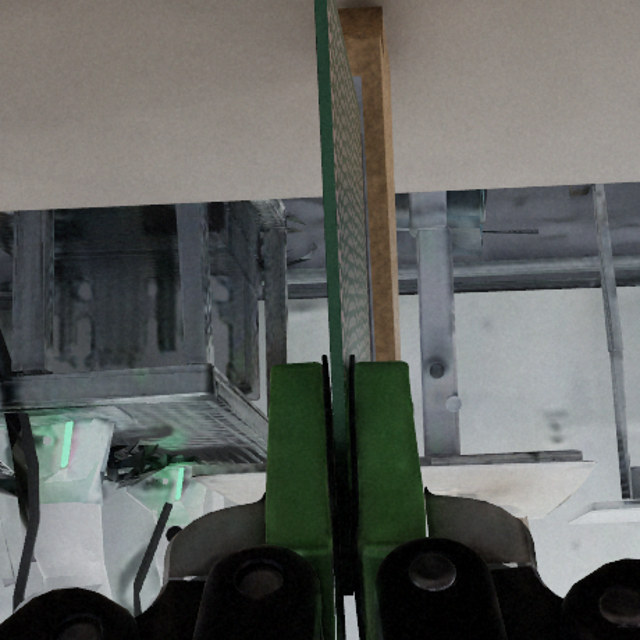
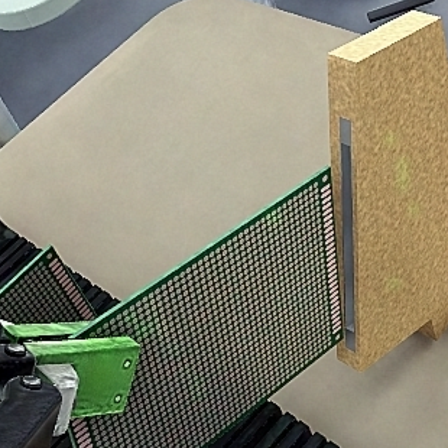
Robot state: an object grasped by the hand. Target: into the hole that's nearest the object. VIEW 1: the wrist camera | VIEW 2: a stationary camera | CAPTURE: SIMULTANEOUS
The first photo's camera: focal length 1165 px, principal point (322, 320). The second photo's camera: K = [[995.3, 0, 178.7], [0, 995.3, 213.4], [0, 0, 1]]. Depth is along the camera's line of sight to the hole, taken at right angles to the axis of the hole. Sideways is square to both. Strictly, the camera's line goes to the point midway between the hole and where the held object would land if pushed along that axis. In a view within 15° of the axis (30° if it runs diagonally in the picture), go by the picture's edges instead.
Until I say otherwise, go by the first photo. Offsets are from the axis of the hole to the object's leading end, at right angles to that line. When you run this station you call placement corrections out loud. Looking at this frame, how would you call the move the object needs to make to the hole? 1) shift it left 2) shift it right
1
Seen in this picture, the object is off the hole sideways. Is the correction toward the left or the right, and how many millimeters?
Toward the left, 0.8 mm
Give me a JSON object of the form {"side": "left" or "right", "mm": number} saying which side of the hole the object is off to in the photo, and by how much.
{"side": "right", "mm": 0.8}
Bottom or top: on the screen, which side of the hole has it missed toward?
top
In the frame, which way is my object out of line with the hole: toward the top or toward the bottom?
top
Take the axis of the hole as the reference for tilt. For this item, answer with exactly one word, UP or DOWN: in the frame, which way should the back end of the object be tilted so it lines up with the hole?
DOWN
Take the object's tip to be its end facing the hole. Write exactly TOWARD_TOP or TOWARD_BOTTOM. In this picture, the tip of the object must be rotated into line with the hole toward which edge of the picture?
TOWARD_TOP
